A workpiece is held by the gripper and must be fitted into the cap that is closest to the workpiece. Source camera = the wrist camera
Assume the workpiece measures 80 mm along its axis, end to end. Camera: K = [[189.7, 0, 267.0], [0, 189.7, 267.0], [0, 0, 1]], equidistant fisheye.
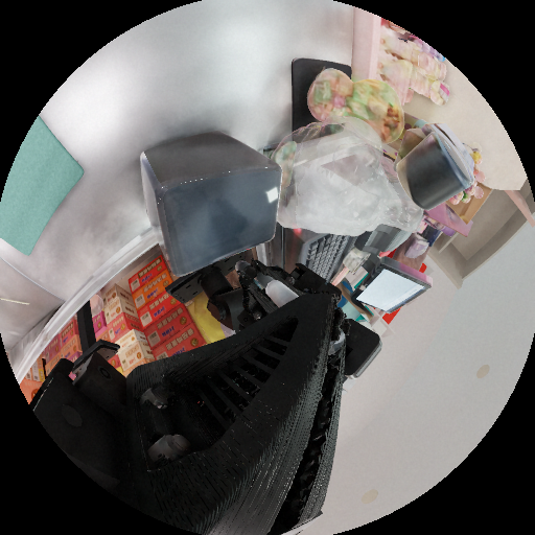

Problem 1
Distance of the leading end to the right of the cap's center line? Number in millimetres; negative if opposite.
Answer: 6
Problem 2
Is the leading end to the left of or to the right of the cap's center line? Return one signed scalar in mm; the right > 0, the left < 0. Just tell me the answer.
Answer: 6
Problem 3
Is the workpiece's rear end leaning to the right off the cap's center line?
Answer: No
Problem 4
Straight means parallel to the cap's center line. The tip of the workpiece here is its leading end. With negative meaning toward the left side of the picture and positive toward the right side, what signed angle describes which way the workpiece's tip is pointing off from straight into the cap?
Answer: +3°
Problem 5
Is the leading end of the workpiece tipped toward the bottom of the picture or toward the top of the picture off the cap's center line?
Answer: Up
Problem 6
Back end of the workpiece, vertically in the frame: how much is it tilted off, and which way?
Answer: 3°, down
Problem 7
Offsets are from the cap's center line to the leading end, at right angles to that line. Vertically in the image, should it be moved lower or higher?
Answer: Higher
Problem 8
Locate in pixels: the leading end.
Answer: [262, 276]
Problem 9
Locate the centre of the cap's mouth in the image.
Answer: [250, 273]
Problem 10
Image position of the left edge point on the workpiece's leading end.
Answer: [256, 277]
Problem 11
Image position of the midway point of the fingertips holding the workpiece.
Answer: [326, 305]
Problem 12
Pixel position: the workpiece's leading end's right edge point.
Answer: [267, 276]
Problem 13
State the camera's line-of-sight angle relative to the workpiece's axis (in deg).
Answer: 23°
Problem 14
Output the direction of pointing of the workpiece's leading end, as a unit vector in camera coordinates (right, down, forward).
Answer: [-0.31, -0.23, 0.92]
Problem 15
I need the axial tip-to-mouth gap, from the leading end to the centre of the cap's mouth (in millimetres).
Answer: 7 mm
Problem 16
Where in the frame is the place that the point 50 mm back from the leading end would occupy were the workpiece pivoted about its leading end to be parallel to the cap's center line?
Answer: [300, 301]
